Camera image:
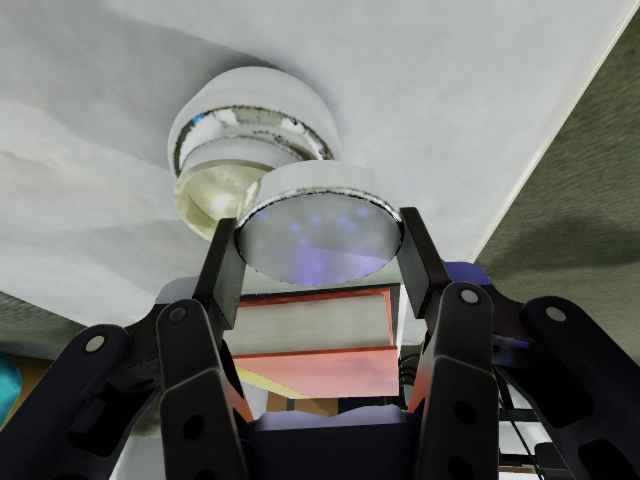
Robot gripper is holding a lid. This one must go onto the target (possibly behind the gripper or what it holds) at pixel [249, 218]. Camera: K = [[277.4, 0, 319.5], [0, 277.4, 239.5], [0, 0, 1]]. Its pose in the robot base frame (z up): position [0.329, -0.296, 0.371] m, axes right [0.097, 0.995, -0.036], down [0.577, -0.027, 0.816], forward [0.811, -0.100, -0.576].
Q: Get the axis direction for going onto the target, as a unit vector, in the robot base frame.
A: [0.00, 0.00, -1.00]
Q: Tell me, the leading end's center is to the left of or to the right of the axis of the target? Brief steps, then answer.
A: Leading end at (318, 222), target at (249, 218)
Gap along the axis ≈ 4.5 mm
Pushed straight on, it lands at (319, 214)
Its miss has a component of 68.1 px to the right
Scale that way ≈ 2.4 px/mm
Offset = 68.1 / 2.4 = 28.4 mm
=> Right
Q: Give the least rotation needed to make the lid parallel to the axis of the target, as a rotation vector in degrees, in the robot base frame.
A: [5, -1, 0]
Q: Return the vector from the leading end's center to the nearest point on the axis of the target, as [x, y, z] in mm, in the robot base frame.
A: [1.0, -30.0, 0.0]
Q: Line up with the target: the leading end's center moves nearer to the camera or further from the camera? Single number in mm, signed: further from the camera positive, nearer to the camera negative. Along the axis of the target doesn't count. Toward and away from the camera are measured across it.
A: +9.7
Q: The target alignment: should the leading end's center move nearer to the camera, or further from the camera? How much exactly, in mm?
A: Further, 9.7 mm
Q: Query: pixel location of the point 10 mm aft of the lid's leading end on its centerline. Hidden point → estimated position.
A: (319, 243)
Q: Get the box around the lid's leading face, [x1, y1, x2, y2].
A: [238, 159, 398, 262]
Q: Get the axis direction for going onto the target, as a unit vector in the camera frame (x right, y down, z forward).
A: [0.04, -0.82, 0.58]
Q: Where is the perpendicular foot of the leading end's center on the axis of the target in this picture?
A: (247, 226)
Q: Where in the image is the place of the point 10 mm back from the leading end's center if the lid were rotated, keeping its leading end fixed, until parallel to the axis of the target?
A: (317, 243)
